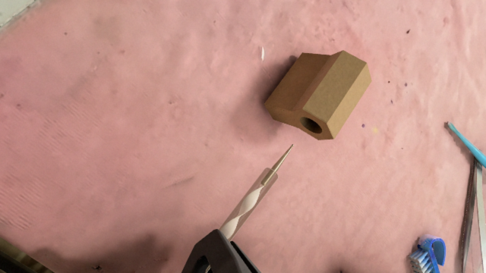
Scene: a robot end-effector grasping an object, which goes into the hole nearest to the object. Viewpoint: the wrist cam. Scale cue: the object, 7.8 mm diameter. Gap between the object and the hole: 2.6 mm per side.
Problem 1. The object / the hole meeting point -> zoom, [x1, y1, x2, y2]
[240, 70, 370, 200]
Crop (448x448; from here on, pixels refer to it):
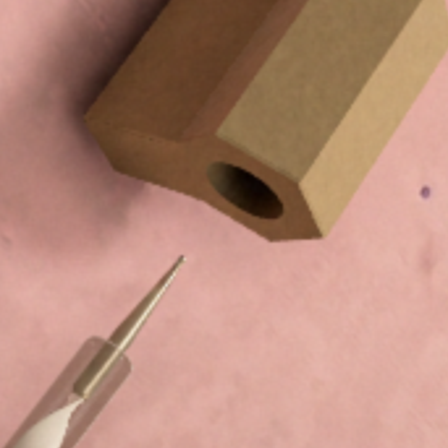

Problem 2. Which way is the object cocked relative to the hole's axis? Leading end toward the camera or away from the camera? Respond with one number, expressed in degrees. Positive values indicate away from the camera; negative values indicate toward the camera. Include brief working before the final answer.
If it were straight, the object would be seen about 70° from end-on
It's seen about 75° from end-on
Its back end leans 75 - 70 = 5° away from the camera, so its leading end points toward the camera
So: -5

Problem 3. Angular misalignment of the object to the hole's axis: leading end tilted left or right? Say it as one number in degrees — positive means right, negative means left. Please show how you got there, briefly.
Leading end at (184, 256)
30 mm back along its center line: (54, 426)
If it were straight, that would be at (65, 430)
The difference has a component of 11.4 px left
At about 7.46 px/mm, that's 11.4 / 7.46 = 1.5 mm
Its back end leans asin(1.5 / 30) = 3° that way, so its leading end points right
So: 3

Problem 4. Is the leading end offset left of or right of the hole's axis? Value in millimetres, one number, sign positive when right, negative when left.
-1.8

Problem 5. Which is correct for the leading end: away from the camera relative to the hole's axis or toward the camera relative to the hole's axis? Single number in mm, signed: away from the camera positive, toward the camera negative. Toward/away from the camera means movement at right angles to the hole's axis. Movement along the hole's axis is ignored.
-3.8

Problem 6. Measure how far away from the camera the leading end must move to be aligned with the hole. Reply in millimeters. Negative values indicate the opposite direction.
3.8
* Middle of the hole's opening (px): (244, 191)
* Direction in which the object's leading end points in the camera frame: [0.61, -0.77, 0.19]

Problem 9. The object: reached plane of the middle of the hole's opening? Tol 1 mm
No
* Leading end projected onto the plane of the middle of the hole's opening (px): (240, 175)
